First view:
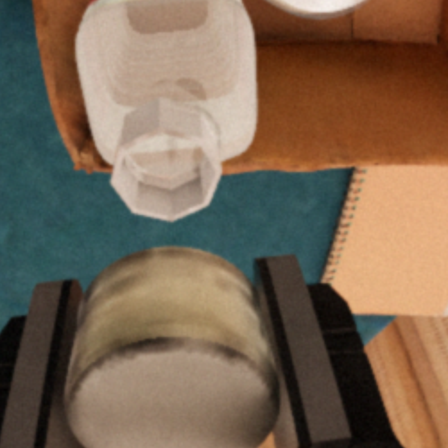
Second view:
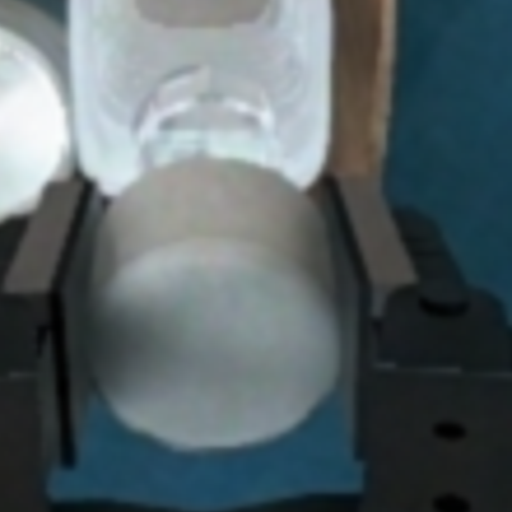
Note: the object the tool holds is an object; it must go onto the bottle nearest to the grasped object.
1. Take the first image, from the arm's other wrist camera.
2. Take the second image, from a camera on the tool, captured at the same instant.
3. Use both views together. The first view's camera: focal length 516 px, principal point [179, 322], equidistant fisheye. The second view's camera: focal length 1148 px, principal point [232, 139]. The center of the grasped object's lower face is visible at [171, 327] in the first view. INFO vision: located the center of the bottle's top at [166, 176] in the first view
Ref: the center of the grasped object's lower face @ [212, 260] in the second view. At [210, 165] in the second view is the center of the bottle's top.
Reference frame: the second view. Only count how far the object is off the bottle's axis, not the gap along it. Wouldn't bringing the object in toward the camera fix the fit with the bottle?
No
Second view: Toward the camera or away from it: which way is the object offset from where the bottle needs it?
Toward
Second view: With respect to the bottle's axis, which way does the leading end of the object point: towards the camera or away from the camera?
towards
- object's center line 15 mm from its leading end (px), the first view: [172, 389]
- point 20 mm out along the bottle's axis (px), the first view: [167, 227]
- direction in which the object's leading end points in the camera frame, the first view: [-0.03, -0.61, 0.79]
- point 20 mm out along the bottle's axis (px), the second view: [211, 207]
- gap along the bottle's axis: 45.5 mm
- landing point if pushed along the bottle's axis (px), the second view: [210, 152]
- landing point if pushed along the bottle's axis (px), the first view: [167, 185]
